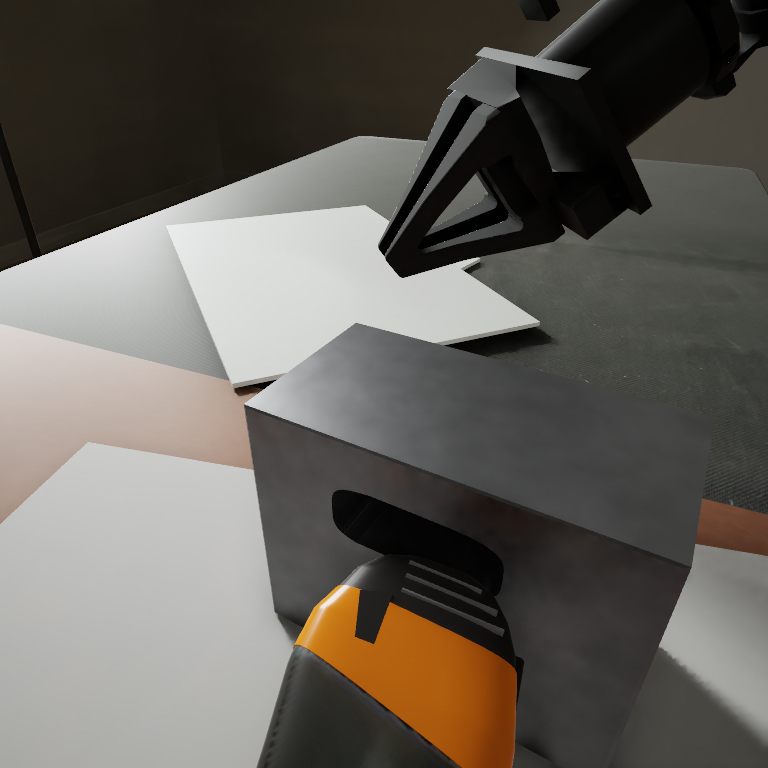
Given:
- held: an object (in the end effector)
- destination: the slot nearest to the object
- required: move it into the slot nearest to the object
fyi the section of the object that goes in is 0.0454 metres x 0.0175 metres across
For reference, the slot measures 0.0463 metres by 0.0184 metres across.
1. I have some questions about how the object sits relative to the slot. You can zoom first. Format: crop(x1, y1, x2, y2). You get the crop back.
crop(260, 308, 720, 768)
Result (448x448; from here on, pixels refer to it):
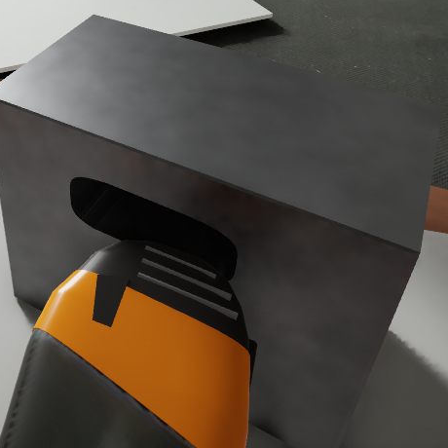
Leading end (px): x=173, y=262
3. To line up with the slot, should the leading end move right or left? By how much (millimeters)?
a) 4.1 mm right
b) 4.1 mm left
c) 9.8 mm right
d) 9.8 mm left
d
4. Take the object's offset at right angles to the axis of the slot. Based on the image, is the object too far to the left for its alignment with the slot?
No
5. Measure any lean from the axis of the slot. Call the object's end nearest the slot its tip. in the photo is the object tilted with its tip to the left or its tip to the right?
left
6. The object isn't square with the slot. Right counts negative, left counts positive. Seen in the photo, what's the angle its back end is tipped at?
-12°
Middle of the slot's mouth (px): x=147, y=226
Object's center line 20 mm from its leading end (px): x=148, y=343
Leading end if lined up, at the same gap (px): x=136, y=243
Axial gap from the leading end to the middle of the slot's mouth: 6.0 mm
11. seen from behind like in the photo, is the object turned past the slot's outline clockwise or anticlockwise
clockwise
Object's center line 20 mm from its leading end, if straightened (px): x=133, y=330
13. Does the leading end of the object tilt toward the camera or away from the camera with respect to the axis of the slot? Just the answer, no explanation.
Toward
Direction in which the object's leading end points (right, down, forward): [0.34, -0.61, 0.72]
